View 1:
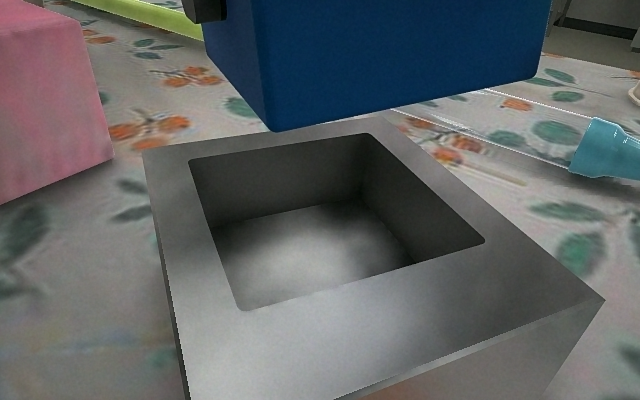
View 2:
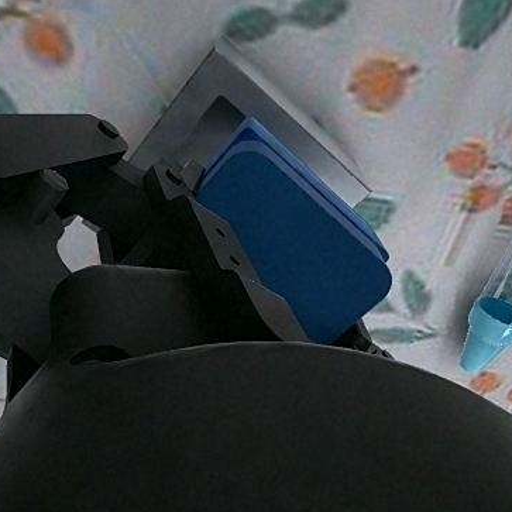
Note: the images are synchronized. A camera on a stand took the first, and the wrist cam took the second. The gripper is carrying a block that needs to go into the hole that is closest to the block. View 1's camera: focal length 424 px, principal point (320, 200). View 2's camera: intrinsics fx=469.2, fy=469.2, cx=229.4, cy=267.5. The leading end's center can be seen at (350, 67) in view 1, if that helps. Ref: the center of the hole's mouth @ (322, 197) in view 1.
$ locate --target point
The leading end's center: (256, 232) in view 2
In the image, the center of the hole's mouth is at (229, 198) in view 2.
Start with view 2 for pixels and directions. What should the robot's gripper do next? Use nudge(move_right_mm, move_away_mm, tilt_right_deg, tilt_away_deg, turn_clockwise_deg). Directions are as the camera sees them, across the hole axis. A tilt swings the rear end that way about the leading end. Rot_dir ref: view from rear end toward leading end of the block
nudge(-12.5, 0.9, 1, 6, 0)
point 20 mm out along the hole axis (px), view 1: (327, 134)
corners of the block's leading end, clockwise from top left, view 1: (206, 58), (393, 30), (538, 80), (269, 138)
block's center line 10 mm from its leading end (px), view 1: (350, 27)
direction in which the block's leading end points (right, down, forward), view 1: [0.05, 0.83, 0.55]
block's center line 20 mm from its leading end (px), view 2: (256, 251)
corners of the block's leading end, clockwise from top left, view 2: (250, 113), (373, 227), (262, 330), (144, 236)
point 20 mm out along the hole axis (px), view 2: (227, 217)
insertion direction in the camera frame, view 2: [0.05, -0.51, 0.86]
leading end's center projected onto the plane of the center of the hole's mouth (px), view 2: (257, 198)
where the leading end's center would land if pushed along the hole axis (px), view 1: (339, 176)

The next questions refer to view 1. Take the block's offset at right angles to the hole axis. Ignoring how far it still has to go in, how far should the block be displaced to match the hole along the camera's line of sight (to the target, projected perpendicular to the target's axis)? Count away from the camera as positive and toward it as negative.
-12 mm

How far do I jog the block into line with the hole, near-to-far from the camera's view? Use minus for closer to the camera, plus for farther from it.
-12 mm
